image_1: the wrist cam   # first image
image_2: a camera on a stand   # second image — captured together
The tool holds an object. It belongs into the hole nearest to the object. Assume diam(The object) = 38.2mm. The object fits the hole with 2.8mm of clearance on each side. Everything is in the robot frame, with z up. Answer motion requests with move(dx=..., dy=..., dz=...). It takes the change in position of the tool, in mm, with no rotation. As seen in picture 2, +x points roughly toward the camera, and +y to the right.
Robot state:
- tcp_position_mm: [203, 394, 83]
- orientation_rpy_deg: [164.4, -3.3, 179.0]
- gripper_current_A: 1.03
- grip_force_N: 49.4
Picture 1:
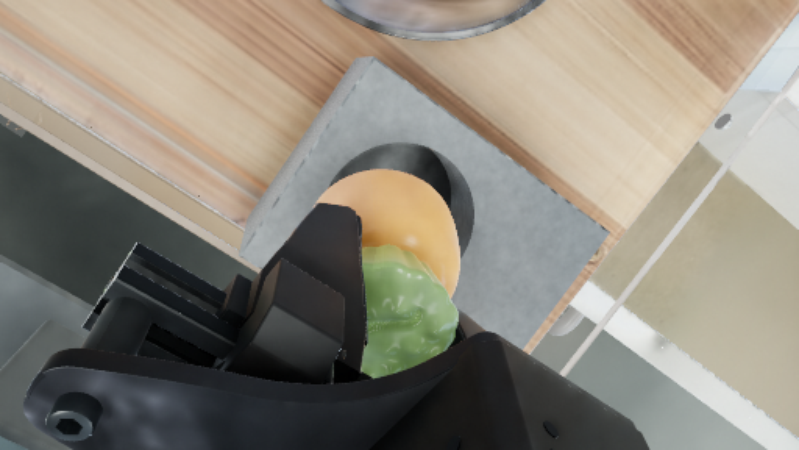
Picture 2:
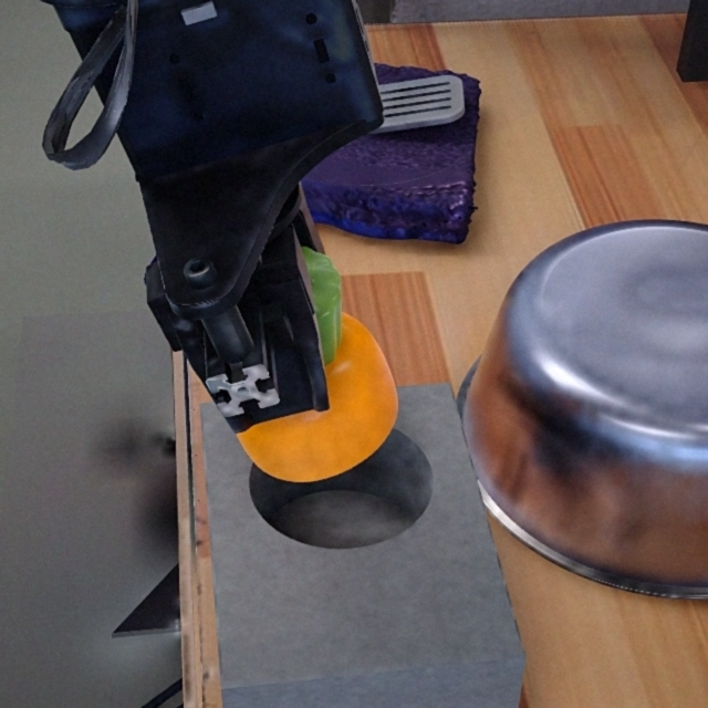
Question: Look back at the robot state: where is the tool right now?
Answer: [203, 394, 83]
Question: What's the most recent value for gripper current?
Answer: 1.03 A
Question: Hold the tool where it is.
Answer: move(dx=0, dy=0, dz=0)
